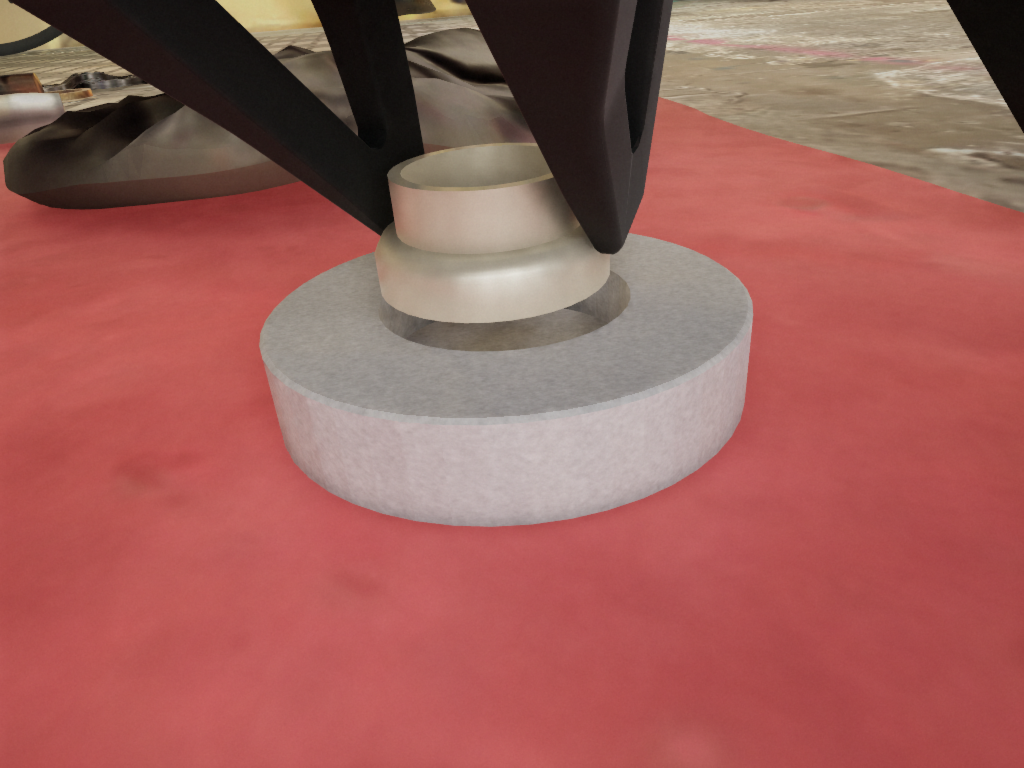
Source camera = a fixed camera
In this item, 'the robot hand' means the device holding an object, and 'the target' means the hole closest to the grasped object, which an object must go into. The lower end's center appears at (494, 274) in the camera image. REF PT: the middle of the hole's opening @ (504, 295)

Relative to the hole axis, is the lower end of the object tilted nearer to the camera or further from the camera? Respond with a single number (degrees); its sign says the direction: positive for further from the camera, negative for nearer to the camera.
1
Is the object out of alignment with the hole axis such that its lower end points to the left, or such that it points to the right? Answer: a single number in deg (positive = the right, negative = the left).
1
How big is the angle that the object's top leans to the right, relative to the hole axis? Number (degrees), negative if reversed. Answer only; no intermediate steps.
-1
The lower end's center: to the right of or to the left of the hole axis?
left
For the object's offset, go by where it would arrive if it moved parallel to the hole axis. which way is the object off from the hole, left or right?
left
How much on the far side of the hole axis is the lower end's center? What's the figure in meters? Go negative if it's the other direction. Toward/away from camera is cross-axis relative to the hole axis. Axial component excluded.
-0.0018
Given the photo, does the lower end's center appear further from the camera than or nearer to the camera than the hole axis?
nearer
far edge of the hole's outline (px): (500, 255)
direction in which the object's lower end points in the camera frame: [0.08, 0.87, 0.50]
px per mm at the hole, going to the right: 5.8
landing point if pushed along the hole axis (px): (497, 300)
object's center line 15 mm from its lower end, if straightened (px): (487, 183)
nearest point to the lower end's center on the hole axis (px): (502, 269)
